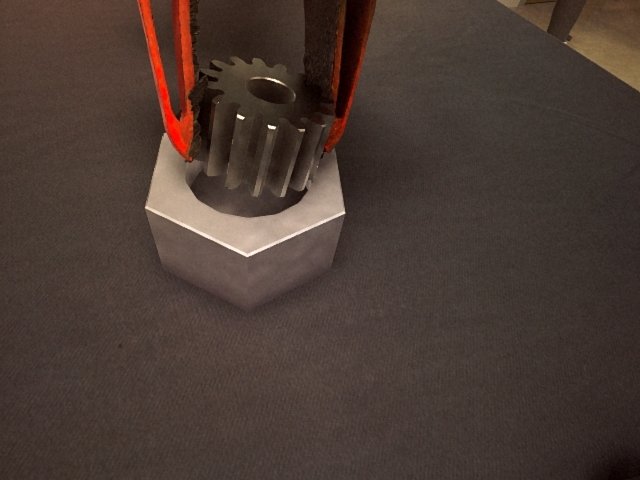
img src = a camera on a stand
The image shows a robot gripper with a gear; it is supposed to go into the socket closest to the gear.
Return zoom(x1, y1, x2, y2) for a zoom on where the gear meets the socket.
zoom(130, 30, 360, 260)
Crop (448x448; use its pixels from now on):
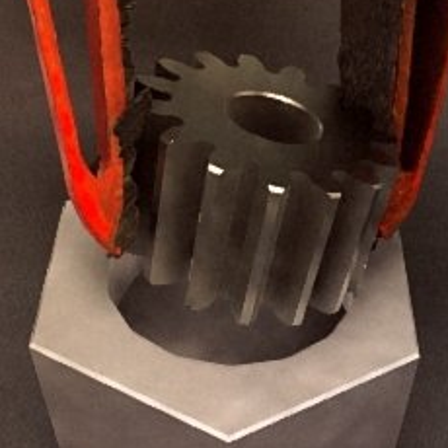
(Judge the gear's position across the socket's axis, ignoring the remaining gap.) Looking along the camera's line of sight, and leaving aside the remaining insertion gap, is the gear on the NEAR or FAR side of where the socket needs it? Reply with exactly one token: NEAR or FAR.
FAR
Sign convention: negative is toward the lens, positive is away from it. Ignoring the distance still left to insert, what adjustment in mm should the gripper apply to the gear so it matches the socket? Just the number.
-2
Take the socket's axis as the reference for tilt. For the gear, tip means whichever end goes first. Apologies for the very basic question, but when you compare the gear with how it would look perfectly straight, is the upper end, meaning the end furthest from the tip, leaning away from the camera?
Yes
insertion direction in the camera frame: [-0.13, 0.62, 0.78]
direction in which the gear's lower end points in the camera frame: [-0.29, 0.68, 0.68]
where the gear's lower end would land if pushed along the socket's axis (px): (244, 267)
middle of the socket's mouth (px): (234, 273)
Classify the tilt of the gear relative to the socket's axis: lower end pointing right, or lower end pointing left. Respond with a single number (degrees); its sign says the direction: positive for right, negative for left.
-10
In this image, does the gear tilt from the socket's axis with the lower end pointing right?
no
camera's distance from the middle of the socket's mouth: 14.7 cm
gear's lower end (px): (244, 247)
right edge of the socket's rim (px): (354, 277)
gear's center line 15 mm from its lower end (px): (261, 174)
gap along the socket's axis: 5 mm
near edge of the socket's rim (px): (233, 365)
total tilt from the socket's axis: 11 deg
